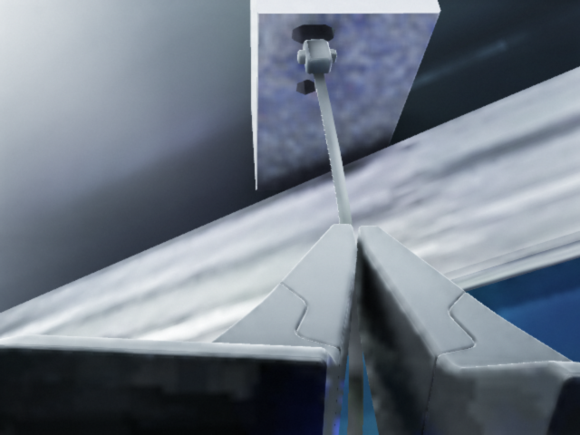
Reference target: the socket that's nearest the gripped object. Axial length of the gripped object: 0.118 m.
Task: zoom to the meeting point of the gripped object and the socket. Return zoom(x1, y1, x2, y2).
zoom(230, 0, 410, 180)
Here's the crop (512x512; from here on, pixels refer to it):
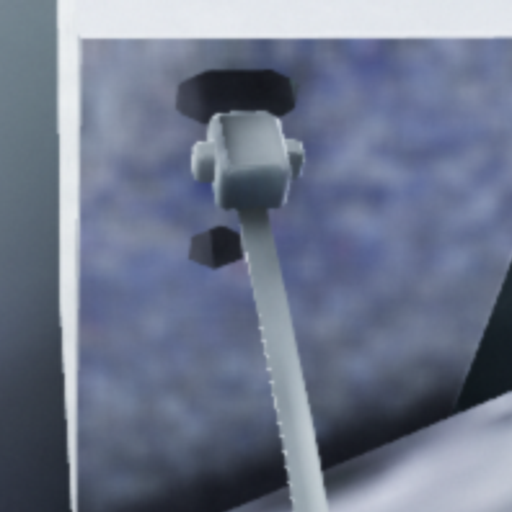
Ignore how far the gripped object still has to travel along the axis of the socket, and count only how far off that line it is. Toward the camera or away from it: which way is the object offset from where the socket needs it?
Toward
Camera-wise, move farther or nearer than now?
Farther
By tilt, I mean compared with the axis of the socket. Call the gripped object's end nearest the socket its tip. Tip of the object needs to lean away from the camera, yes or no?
No
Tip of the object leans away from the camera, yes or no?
Yes
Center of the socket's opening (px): x=236, y=98
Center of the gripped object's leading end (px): x=241, y=128
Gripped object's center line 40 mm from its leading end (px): x=284, y=435
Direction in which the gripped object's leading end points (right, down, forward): [-0.07, -0.85, 0.53]
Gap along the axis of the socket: 6 mm
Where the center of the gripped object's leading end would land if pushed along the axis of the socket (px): x=235, y=87
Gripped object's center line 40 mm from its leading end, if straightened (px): x=287, y=454
